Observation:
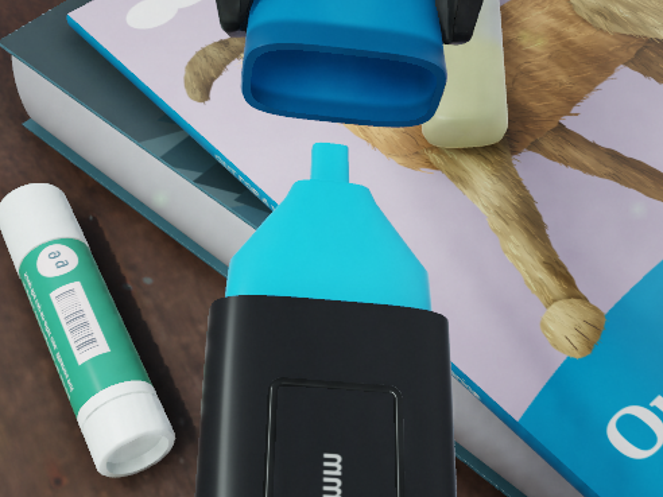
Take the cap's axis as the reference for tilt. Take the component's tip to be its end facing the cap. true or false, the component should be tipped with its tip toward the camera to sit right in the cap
false

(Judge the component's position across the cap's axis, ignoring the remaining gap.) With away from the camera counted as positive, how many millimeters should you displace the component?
-1 mm

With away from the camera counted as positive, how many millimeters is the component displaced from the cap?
1 mm

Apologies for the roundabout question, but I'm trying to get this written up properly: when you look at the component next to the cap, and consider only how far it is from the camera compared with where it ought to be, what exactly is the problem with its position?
It's too far from the camera

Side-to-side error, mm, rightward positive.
-2 mm
